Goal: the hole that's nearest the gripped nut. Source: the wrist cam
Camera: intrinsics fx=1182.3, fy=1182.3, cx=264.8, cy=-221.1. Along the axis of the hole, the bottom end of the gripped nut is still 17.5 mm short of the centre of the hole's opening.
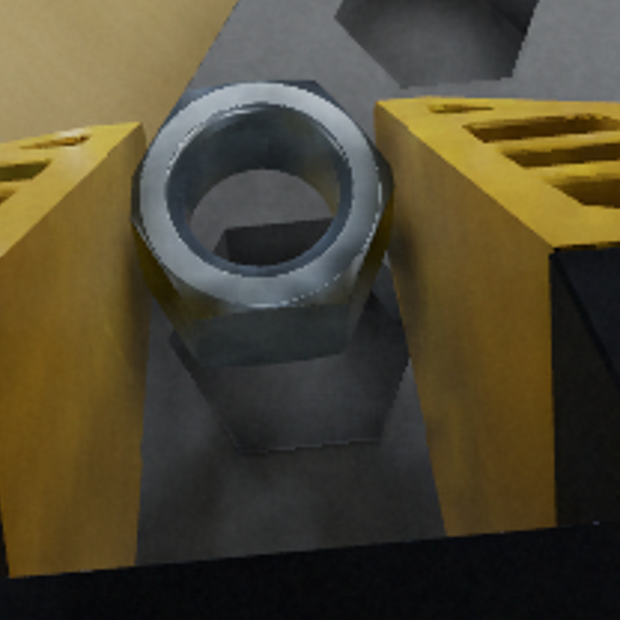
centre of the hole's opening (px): (297, 326)
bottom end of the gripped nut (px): (262, 246)
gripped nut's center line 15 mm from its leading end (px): (258, 164)
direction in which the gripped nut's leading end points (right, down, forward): [0.02, 0.74, 0.67]
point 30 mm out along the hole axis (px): (290, 173)
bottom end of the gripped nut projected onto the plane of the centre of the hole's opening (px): (269, 329)

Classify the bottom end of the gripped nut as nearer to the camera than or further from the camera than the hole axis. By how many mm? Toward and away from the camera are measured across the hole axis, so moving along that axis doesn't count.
nearer, 0.1 mm
